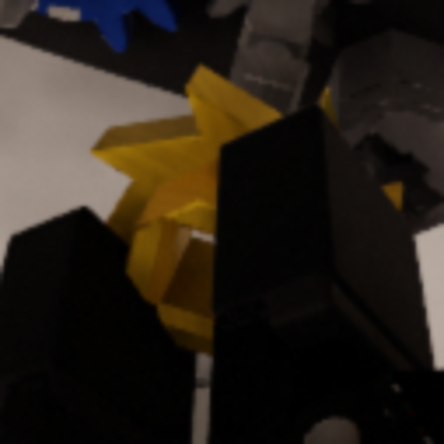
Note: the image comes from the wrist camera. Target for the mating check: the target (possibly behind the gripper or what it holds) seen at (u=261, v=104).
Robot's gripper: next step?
Swing the gripped object's back end 5° to the right and 7° further from the camera, pivoting on its leading end. Shift the gripped object 0.006 m nearer to the camera. Then push it straight on.
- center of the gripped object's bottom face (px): (245, 208)
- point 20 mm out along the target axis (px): (237, 223)
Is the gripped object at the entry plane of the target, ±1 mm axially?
no
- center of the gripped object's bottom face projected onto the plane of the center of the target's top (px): (257, 149)
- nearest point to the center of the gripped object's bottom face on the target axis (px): (250, 160)
